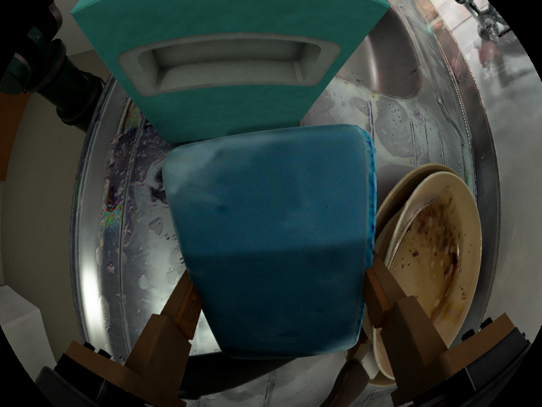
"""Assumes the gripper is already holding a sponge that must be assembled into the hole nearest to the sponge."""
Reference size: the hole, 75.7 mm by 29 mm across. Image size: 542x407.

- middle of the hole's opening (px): [230, 62]
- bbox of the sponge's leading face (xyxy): [165, 122, 363, 148]
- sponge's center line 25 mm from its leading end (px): [272, 201]
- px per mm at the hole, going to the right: 2.3
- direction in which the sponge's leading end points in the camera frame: [-0.12, -0.96, -0.26]
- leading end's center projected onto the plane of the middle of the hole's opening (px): [254, 58]
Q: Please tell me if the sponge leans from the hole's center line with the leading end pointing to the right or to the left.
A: left
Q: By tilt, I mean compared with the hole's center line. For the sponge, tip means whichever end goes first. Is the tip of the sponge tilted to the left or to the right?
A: The tip is tilted to the left.
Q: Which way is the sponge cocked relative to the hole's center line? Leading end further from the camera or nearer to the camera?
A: nearer
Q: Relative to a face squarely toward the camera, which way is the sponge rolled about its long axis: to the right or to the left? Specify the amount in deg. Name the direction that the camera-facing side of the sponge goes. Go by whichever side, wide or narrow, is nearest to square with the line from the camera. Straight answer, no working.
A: 4° left
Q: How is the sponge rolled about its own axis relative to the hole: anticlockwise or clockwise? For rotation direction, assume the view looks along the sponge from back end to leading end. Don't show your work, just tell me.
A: anticlockwise
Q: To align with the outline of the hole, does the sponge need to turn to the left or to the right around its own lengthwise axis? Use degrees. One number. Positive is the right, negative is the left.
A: +15
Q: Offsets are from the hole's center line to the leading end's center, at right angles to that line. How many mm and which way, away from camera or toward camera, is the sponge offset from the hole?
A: 1.3 mm toward the camera.
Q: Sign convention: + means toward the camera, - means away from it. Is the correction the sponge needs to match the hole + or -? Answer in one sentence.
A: The correction is -.
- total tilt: 17°
